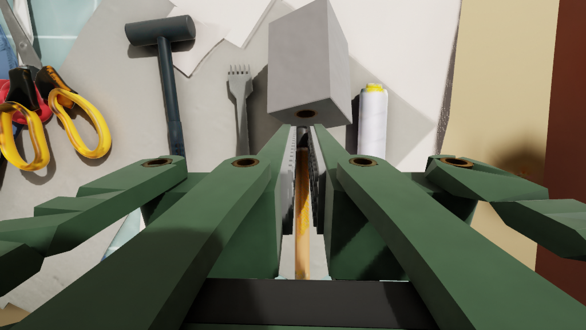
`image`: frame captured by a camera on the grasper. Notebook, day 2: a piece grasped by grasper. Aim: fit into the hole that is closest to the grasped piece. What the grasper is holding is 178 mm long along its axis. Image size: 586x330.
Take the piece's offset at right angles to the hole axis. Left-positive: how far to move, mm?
-2.5 mm

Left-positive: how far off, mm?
2.5 mm

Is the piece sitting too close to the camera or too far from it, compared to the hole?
Too far

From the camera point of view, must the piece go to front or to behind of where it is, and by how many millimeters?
To front, 4.4 mm

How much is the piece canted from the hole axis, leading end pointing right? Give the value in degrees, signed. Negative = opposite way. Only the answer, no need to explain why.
1
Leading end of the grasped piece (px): (301, 127)
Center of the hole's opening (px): (305, 114)
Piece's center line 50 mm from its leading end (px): (302, 212)
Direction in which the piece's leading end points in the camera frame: [0.01, -0.98, 0.18]
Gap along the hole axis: 6.5 mm
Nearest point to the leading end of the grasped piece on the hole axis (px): (306, 124)
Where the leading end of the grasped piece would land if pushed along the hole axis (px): (301, 117)
